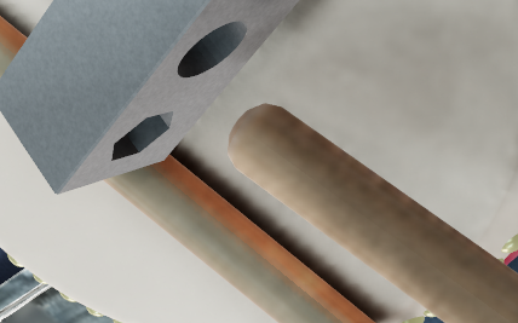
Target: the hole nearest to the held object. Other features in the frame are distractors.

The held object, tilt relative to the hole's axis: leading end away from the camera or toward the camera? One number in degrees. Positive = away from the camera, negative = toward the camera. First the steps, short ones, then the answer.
If it were straight, the held object would be seen about 74° from end-on
It's seen about 74° from end-on
Its rear end leans 74 - 74 = 0°
=> 0

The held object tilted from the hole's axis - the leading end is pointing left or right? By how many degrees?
Left, 16 degrees

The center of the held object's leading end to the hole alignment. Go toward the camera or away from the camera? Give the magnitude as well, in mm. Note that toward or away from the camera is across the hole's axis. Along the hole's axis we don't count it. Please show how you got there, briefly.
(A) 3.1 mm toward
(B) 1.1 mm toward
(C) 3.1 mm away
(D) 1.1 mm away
Leading end at (240, 124), hole at (212, 49)
Gap along the axis ≈ 15.7 mm
Pushed straight in, it lands at (197, 68)
Its miss has a component of 5.3 px away from the camera
Scale that way ≈ 1.69 px/mm
Offset = 5.3 / 1.69 = 3.1 mm
=> A

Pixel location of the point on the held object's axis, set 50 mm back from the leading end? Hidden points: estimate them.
(442, 269)

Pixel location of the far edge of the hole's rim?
(221, 61)

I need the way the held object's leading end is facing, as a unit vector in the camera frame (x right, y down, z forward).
[-0.81, -0.53, 0.23]
